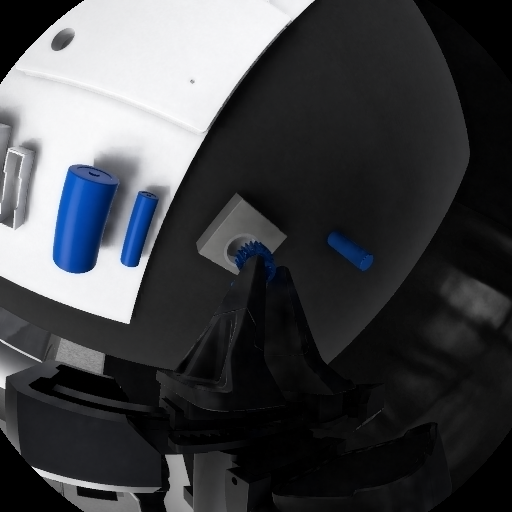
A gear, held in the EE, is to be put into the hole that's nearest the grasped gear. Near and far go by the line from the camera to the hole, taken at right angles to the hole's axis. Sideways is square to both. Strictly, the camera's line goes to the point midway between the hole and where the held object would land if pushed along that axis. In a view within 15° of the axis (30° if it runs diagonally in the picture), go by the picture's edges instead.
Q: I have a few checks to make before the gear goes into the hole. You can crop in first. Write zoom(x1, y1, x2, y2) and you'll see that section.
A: zoom(180, 190, 280, 290)
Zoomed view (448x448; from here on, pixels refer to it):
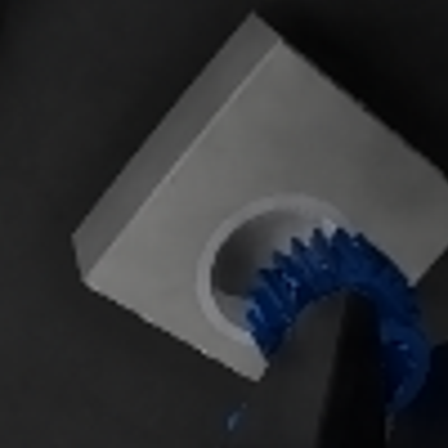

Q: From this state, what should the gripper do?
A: Swing the gear's rear end 2° left, pivoting on its leading end. Move the gear 3.0 mm left and 5.5 mm to the far side. Then slide it straight in.
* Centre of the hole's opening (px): (280, 273)
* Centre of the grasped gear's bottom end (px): (319, 298)
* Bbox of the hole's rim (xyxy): [210, 207, 347, 334]
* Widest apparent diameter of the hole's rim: 144 px
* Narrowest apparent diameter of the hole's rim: 120 px
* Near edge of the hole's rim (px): (246, 220)
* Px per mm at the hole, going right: 6.2
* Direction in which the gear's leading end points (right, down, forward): [-0.37, -0.46, 0.81]
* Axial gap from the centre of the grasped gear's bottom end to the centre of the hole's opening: 19.4 mm
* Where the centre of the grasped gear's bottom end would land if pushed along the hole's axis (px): (280, 238)
